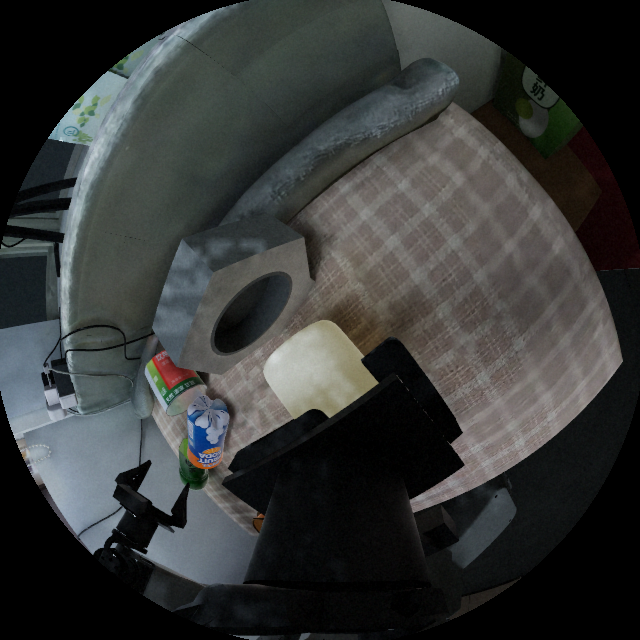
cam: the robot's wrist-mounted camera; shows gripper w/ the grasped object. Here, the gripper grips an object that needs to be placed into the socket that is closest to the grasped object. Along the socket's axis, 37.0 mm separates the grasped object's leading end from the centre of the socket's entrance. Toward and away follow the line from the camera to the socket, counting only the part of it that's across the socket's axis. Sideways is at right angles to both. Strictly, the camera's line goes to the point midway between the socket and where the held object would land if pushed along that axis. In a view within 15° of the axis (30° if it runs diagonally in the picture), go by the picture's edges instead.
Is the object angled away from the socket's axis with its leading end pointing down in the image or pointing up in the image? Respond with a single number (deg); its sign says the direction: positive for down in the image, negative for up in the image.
-10
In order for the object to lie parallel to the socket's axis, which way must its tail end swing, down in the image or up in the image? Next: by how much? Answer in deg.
up, 10 degrees
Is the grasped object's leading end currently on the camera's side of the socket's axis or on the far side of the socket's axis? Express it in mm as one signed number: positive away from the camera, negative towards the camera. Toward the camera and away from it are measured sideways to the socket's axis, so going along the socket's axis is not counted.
16.6
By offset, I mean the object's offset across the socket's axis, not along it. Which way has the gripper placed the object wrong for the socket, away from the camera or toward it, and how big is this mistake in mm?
Away from the camera, 16.6 mm.
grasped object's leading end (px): (296, 345)
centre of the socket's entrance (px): (254, 316)
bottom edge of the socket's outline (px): (221, 352)
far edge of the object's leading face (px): (301, 351)
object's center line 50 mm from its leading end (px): (334, 393)
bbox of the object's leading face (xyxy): [262, 318, 327, 369]
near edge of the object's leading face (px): (288, 337)
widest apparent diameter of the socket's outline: 99 px
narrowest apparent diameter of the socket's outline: 44 px
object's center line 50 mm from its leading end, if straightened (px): (342, 386)
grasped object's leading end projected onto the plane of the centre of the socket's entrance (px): (265, 316)
